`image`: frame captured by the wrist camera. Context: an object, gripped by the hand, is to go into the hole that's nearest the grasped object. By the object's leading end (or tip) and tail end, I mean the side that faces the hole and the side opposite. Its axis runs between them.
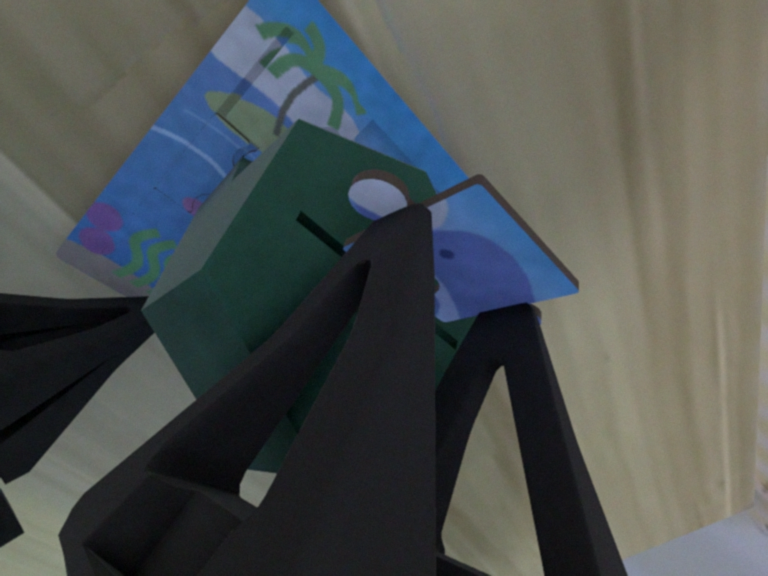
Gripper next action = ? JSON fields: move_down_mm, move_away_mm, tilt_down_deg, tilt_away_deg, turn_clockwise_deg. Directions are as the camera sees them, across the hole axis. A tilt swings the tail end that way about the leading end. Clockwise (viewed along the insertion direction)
{"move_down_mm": 0.2, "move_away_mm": 3.2, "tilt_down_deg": 0, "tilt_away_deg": 0, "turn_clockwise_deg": 4}
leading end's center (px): [398, 284]
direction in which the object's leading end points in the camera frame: [-0.69, 0.23, 0.69]
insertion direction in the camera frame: [-0.69, 0.24, 0.69]
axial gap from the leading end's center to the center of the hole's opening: 0.0071 m
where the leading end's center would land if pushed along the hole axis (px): [380, 290]
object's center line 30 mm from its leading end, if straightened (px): [495, 251]
